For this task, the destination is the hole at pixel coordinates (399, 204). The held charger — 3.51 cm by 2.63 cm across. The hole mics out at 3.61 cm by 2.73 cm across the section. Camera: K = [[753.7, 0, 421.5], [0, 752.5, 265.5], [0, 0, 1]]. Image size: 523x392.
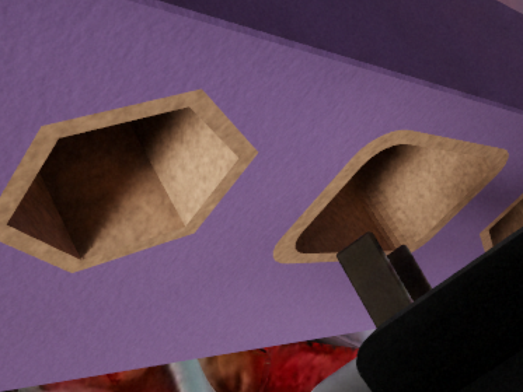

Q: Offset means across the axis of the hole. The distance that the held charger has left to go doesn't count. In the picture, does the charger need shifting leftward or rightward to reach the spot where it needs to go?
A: It needs shifting rightward.

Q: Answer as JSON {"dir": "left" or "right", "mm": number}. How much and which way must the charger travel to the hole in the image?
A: {"dir": "right", "mm": 7.4}

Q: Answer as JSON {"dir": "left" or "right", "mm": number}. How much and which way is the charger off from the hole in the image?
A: {"dir": "left", "mm": 7.4}

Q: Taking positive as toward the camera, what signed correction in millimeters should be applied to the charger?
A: -21.1 mm

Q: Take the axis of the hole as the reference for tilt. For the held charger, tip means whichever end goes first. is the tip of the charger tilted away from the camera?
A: no

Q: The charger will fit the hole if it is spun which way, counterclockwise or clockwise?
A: counterclockwise

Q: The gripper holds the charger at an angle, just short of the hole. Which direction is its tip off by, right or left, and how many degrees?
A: Right, 2.1 degrees

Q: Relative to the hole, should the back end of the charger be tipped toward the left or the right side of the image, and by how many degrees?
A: Toward the right side, 2.1 degrees
